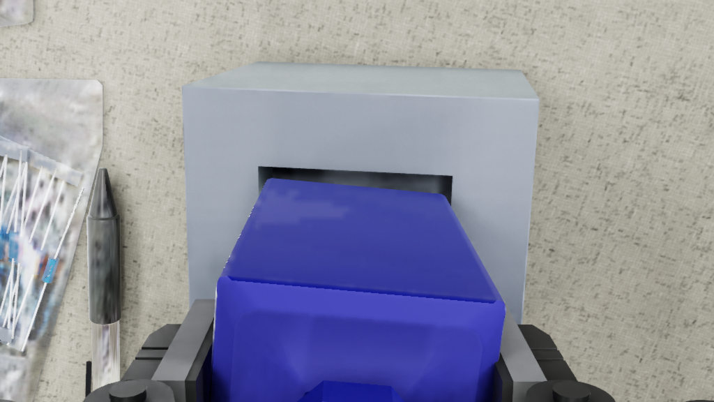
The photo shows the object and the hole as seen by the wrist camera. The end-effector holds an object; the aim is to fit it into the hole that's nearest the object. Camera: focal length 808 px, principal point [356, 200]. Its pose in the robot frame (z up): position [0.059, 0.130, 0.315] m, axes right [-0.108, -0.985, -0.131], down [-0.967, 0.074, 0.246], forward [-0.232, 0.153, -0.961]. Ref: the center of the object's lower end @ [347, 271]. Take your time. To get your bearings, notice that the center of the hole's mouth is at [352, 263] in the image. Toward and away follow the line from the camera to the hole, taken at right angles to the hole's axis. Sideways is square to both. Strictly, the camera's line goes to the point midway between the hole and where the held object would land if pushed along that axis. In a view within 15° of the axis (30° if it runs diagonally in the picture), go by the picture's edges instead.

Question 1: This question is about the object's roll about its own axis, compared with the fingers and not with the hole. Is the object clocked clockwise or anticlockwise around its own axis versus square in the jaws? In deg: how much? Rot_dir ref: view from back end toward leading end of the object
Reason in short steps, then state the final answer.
Across its leading end, its midline runs from [259, 263] to [435, 279]
Square in the fingers, that would run from [259, 271] to [436, 271]
So it's rolled about 5° clockwise
Answer: 5 deg clockwise
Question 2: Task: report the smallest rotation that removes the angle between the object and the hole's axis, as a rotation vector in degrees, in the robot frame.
[-8, -1, 0]
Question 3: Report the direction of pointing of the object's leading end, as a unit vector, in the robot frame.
[-0.01, 0.15, -0.99]
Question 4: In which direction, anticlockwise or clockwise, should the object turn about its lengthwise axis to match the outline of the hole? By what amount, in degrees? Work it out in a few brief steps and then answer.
Across its leading end, its midline runs from [259, 263] to [435, 279]
Matched to the hole, that would run from [259, 270] to [436, 273]
So it's rolled about 4° clockwise
Answer: 4 deg anticlockwise
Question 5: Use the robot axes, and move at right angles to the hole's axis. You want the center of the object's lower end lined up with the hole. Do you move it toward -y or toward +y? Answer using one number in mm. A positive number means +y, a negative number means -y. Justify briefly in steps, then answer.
Move to the right ≈ 0.2 mm, along [-0.47, -0.88, 0.00]
Move further from the camera ≈ 0.0 mm, along [-0.88, 0.47, 0.00]
y: 0.2 × -0.88 + 0.0 × 0.47 = -0.2 mm
Answer: -0.2
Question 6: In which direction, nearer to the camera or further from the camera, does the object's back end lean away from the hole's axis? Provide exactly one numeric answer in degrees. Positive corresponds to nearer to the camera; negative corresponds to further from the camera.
5
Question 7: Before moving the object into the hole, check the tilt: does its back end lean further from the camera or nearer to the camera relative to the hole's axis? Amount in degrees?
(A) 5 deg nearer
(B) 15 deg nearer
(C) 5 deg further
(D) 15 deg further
A
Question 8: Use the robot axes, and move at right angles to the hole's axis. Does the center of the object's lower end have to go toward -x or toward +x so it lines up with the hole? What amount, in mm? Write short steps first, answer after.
Move to the right ≈ 0.2 mm, along [-0.47, -0.88, 0.00]
Move further from the camera ≈ 0.0 mm, along [-0.88, 0.47, 0.00]
x: 0.2 × -0.47 + 0.0 × -0.88 = -0.1 mm
Answer: 0.1 mm -x
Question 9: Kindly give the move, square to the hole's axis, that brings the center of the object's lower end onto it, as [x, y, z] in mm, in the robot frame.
[-0.1, -0.2, 0.0]
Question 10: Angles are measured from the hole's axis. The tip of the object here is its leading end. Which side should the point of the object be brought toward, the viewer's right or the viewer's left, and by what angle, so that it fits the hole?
The viewer's right, 7°
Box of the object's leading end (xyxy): [253, 176, 446, 361]
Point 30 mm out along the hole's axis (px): [333, 307]
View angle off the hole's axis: 20 deg
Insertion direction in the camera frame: [0.13, -0.25, 0.96]
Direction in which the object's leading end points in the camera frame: [-0.01, -0.22, 0.98]
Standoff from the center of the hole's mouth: 6.3 mm
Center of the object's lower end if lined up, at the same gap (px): [348, 272]
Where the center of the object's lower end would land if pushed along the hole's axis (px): [351, 263]
